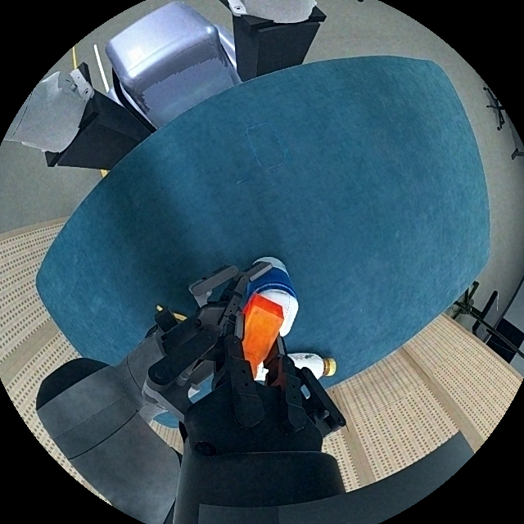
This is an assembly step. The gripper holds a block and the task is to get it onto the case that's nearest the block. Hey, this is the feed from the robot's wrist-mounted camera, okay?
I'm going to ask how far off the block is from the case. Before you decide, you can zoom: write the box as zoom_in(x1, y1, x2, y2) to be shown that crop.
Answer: zoom_in(180, 240, 320, 380)
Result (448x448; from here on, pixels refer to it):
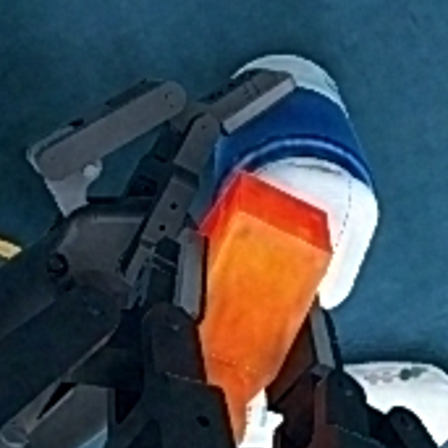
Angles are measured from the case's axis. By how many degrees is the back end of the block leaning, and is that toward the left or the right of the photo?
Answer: 4°, toward the left.
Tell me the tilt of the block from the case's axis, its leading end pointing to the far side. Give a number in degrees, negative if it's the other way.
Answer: -5
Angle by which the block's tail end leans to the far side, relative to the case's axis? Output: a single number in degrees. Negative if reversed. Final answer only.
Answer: +5
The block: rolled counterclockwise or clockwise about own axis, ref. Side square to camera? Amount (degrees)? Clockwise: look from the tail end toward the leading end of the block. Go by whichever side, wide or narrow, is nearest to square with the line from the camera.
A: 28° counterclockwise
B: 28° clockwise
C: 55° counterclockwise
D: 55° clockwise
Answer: B
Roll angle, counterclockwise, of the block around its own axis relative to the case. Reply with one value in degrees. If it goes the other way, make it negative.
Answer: -17
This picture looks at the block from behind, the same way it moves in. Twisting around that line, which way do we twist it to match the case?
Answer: Counterclockwise.
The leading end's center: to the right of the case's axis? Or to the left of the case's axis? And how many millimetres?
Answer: Left, 23.3 mm
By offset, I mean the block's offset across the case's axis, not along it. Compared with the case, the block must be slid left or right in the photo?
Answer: Right
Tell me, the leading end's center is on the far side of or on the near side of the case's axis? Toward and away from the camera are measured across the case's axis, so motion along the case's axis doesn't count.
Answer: Near side
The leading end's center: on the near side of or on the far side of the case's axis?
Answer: Near side
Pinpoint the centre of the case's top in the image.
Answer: [305, 258]
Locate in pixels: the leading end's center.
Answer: [232, 260]
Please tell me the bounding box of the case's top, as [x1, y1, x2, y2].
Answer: [241, 197, 372, 311]
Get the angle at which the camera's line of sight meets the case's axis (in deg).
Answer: 36°
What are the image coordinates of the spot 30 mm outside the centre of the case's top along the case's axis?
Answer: [318, 316]
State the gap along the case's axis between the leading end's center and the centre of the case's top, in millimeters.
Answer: 10.7 mm
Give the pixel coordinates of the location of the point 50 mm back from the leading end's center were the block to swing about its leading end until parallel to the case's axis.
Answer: [237, 375]
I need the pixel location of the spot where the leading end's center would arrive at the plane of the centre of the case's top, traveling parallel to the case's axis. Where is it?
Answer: [231, 241]
